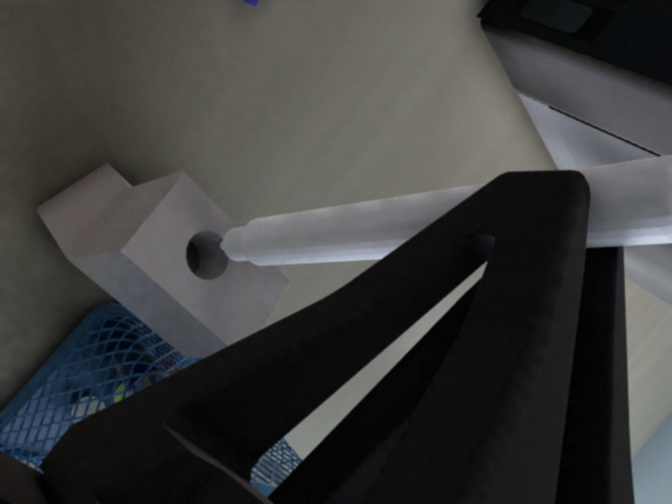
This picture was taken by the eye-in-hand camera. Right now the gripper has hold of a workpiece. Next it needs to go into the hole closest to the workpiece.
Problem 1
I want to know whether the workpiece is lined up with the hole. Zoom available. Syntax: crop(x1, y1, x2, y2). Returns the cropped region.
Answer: crop(170, 150, 350, 330)
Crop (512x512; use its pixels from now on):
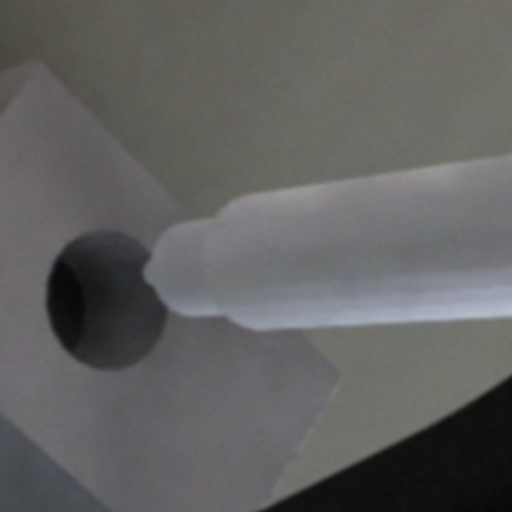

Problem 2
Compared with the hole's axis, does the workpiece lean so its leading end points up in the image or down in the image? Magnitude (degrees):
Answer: Up, 1°

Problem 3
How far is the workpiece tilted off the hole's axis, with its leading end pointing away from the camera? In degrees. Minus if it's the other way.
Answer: +2

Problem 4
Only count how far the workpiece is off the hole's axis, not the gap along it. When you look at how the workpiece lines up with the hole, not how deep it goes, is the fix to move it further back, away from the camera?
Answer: No

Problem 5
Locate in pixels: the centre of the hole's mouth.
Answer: (108, 300)

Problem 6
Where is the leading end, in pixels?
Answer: (149, 273)

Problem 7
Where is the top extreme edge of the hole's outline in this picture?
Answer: (98, 229)

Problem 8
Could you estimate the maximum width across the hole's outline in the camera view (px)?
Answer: 141 px

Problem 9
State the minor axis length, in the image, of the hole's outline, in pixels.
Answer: 121 px

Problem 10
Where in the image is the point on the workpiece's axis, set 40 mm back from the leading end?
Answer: (422, 245)

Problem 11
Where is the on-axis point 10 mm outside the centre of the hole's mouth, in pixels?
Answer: (169, 292)

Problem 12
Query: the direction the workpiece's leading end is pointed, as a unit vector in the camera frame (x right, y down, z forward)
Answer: [-0.67, 0.05, 0.75]

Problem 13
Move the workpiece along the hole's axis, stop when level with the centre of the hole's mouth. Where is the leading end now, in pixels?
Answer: (138, 275)
